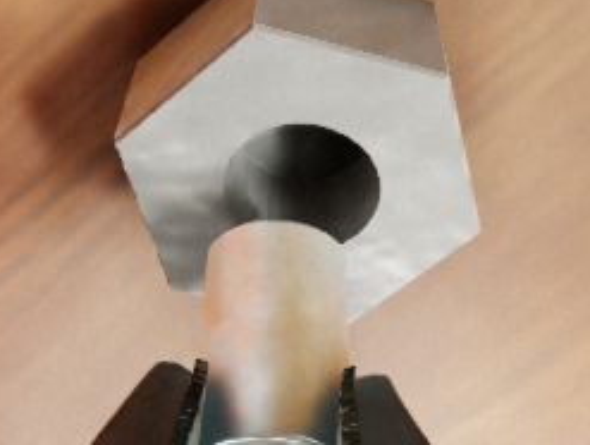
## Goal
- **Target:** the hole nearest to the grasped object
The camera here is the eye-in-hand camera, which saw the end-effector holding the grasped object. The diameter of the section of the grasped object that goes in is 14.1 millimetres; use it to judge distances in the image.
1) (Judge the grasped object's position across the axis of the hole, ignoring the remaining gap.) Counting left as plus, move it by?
-2.1 mm

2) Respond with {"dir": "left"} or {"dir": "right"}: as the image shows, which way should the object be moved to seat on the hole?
{"dir": "right"}

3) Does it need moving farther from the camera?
No.

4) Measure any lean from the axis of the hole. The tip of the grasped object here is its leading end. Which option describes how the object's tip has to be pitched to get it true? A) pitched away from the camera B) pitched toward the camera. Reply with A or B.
A

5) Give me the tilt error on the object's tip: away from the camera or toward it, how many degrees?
Toward the camera, 18.0°

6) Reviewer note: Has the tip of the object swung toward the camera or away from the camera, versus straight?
The tip has swung 18.0° toward the camera.
